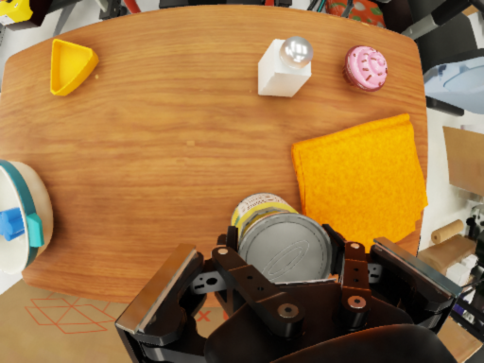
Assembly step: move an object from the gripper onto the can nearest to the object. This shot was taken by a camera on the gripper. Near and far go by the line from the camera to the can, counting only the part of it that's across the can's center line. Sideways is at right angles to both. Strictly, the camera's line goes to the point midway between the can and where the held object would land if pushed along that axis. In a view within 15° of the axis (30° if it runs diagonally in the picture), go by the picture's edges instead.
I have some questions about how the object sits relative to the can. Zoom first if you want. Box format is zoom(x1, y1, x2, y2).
zoom(180, 150, 340, 310)
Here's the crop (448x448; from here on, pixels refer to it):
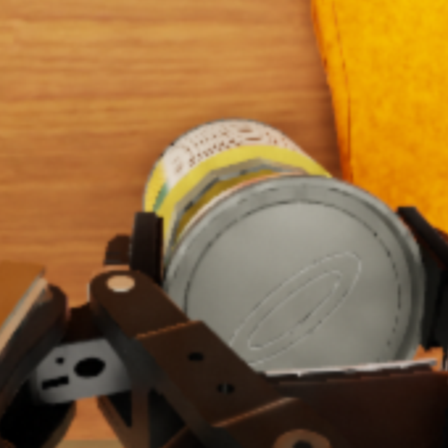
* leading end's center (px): (287, 299)
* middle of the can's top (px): (260, 257)
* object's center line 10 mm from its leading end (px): (295, 310)
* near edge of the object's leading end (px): (226, 190)
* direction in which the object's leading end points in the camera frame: [-0.01, 0.05, 1.00]
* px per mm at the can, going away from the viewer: 3.1
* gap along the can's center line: 30.1 mm
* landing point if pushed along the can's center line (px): (262, 254)
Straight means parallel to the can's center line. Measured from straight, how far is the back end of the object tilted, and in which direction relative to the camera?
11°, toward the camera
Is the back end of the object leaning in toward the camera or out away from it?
toward
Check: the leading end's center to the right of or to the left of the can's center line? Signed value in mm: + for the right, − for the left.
1.0
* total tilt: 12°
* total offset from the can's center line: 1.2 mm
